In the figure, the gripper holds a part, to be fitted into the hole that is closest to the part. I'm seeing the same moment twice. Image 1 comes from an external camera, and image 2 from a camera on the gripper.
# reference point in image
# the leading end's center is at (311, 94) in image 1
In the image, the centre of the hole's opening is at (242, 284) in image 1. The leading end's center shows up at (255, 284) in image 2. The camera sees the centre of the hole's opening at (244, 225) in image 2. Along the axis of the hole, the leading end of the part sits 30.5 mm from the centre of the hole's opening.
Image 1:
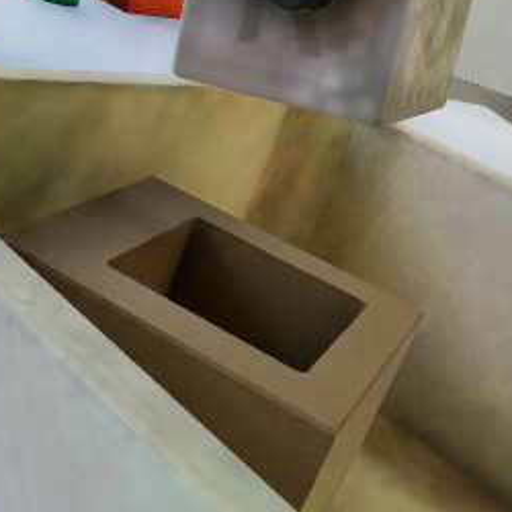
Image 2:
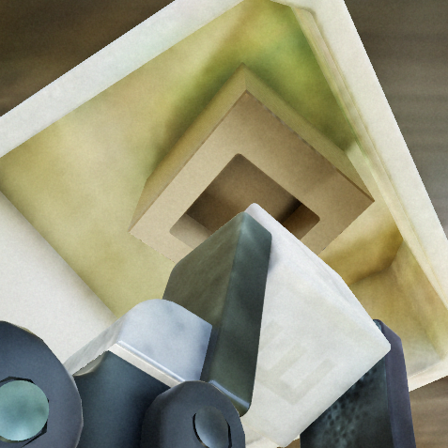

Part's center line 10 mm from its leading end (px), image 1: (327, 22)
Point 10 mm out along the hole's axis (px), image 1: (266, 226)
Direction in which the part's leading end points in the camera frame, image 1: [-0.15, 0.95, 0.27]
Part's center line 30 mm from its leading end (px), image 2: (284, 363)
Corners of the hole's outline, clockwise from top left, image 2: (238, 151), (321, 218), (250, 288), (167, 231)
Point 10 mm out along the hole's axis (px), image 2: (245, 242)
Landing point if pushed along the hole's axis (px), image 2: (250, 224)
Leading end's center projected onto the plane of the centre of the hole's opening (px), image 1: (238, 279)

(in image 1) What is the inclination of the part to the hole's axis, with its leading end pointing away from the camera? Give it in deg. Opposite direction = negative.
-4

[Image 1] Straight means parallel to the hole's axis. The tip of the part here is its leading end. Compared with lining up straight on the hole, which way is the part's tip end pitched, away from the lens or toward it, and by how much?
Toward the lens, 4°

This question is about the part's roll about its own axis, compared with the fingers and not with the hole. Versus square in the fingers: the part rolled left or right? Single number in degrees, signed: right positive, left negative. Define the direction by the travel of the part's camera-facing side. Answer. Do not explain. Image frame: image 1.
0

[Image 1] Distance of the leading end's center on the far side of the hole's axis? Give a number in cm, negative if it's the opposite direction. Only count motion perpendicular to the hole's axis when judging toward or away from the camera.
0.12

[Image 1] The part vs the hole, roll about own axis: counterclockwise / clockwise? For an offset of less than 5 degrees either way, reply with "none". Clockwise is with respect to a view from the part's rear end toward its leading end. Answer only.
none

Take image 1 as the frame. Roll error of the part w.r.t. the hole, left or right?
Left

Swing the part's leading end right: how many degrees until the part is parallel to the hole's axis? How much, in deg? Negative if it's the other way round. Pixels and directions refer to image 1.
-9

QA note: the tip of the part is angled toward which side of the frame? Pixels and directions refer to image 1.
Right

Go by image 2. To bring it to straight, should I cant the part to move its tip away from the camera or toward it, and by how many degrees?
Tip toward the camera, 6°

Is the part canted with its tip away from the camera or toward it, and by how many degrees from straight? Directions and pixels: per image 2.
Tip away from the camera, 6°
